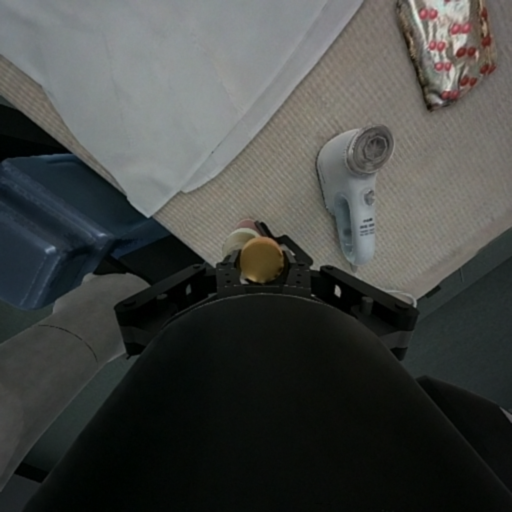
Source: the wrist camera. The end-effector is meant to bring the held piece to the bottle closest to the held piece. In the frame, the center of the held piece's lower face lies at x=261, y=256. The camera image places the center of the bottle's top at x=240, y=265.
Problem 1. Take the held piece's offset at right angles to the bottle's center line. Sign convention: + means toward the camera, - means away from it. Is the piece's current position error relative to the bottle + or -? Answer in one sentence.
The error is +.
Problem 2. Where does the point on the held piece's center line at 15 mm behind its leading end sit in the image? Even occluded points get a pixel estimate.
x=261, y=261
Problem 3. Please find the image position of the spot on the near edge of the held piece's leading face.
x=264, y=236
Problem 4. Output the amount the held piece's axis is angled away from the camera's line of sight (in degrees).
18°
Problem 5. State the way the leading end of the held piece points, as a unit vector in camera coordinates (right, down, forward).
[0.02, -0.31, 0.95]
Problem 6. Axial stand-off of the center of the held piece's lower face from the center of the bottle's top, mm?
Unclear at this size: roughly 2 to 22 mm. A closer look would settle it.
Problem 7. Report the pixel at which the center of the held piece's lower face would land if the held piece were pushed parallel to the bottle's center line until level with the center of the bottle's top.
x=261, y=254
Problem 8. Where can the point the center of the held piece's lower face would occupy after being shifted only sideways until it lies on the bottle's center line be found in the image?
x=239, y=267
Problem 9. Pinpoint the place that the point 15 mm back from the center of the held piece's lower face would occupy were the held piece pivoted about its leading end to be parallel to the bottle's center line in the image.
x=261, y=261
